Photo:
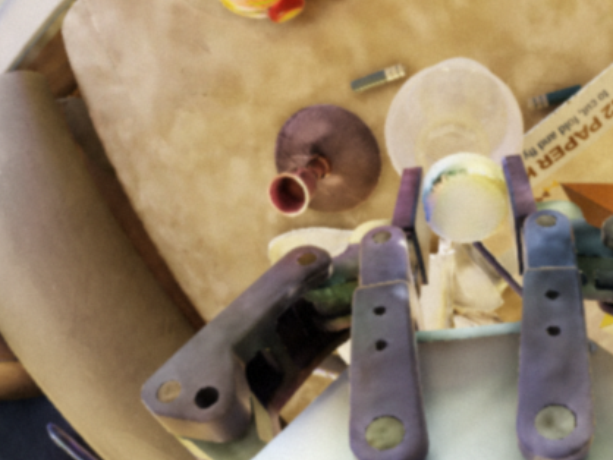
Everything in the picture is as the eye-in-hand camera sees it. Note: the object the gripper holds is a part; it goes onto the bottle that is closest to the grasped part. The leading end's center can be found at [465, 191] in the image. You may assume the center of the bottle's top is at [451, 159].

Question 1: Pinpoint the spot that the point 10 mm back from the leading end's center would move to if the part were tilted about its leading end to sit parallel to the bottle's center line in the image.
[465, 201]
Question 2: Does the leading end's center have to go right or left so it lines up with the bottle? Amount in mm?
Left, 5.7 mm
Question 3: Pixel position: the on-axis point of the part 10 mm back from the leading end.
[466, 208]
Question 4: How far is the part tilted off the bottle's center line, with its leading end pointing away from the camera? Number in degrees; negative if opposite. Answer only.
-12.3
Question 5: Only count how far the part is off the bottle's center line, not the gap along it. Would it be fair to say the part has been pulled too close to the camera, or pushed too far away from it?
pushed
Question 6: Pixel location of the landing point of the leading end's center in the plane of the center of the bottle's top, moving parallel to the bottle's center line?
[465, 176]
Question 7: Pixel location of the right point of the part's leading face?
[508, 193]
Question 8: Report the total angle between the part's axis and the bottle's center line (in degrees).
12.6°
